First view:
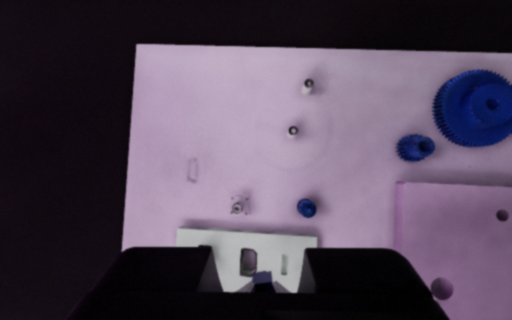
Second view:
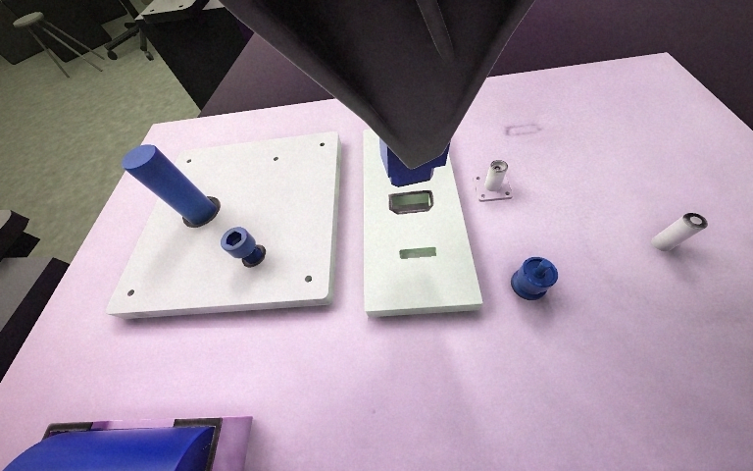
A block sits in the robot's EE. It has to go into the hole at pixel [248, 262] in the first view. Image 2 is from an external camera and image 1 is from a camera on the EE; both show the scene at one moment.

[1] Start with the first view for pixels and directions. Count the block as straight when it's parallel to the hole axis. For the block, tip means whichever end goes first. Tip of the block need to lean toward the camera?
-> Yes
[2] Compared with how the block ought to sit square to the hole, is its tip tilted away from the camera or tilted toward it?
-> Away from the camera
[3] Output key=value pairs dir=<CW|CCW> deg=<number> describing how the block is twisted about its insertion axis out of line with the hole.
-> dir=CCW deg=11
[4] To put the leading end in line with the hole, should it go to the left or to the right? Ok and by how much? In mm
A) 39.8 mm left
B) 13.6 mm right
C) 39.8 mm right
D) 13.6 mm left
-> D
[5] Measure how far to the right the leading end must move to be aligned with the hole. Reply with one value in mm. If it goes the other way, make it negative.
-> -13.6
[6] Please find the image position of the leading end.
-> (264, 283)
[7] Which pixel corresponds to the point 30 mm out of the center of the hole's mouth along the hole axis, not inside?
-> (245, 279)
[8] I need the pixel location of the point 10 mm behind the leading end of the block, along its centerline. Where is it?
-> (264, 290)
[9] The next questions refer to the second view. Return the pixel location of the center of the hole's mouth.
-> (411, 202)
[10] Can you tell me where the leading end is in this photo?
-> (411, 176)
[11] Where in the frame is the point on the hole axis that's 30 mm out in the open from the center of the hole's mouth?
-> (409, 158)
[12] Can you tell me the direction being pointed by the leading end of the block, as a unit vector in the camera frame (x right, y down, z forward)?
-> [0.06, 0.52, 0.85]
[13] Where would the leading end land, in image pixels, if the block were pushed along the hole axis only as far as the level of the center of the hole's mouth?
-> (412, 224)
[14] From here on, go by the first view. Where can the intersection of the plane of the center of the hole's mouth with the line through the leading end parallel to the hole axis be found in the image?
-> (265, 264)
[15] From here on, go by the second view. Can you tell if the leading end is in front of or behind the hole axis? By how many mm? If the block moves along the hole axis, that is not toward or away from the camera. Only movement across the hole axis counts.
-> 13.6 mm in front
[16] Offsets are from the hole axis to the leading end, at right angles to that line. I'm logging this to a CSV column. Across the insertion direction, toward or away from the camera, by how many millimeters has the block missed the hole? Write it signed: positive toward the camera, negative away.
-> 13.6
